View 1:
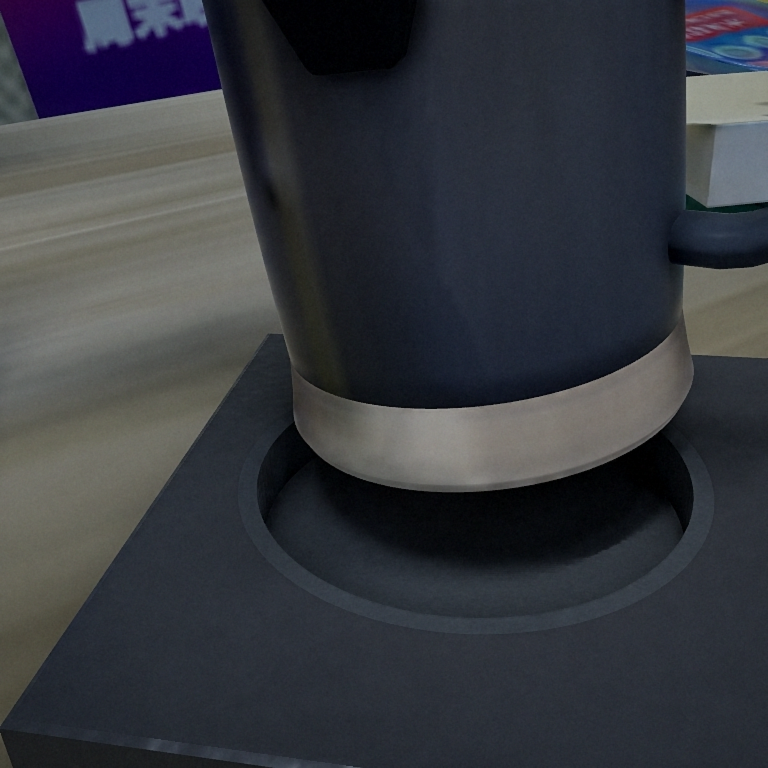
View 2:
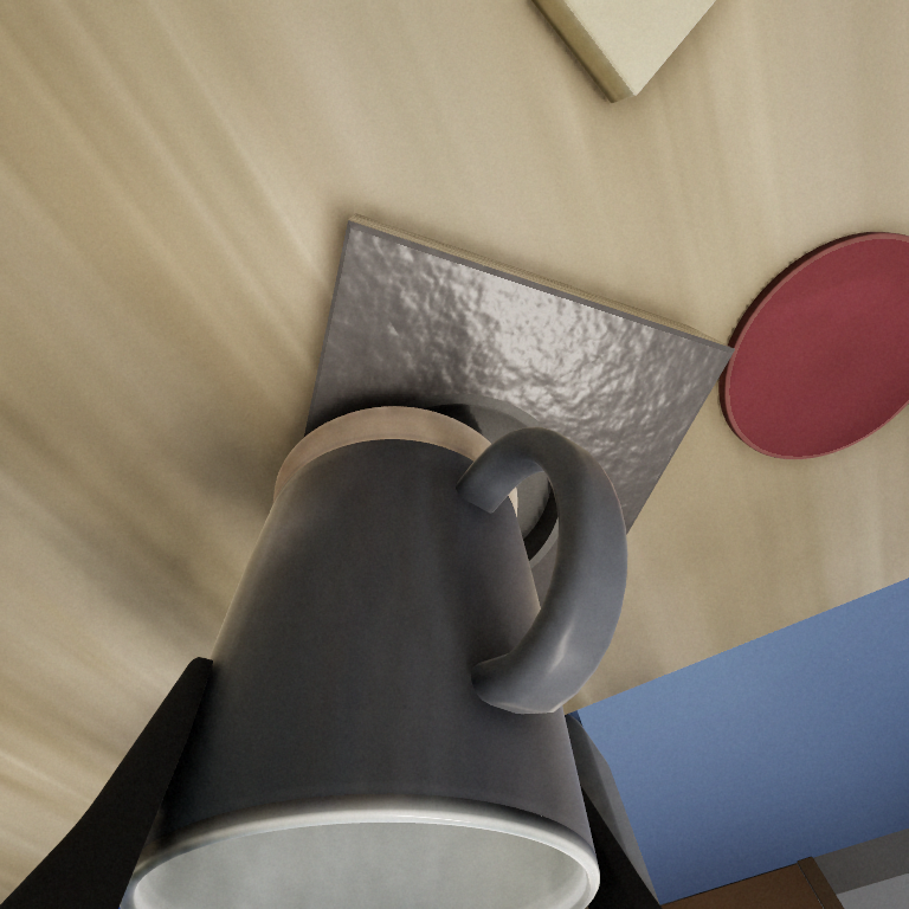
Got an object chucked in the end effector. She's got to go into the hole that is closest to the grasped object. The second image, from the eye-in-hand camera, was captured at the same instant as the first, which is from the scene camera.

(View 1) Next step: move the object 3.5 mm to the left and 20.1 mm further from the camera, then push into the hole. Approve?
No. That move goes the wrong way. Tilt the object's rear end 8 degrees to the right, pivoting on its leading end. Shift the object 3.5 mm to the left and 20.1 mm nearer to the camera. Then guide it straight in.
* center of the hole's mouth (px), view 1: x=470, y=469
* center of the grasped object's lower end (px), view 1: x=488, y=390
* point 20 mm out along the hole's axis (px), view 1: x=470, y=381
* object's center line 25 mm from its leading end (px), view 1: x=473, y=280
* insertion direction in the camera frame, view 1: [0.04, 0.87, 0.49]
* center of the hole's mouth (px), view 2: x=451, y=510
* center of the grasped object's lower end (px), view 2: x=398, y=506
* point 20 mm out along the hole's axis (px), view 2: x=456, y=545
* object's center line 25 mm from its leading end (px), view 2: x=394, y=561
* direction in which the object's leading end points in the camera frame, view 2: [-0.04, -0.59, 0.81]
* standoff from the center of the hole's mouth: 6.6 mm
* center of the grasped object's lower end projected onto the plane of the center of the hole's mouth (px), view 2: x=398, y=495
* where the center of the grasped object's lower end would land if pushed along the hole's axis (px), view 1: x=487, y=416
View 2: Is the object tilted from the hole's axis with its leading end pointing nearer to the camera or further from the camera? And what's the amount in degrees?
nearer, 7 degrees
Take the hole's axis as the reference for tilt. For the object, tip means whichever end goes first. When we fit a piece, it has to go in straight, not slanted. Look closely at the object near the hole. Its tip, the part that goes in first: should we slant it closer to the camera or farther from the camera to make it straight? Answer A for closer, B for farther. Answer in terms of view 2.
B
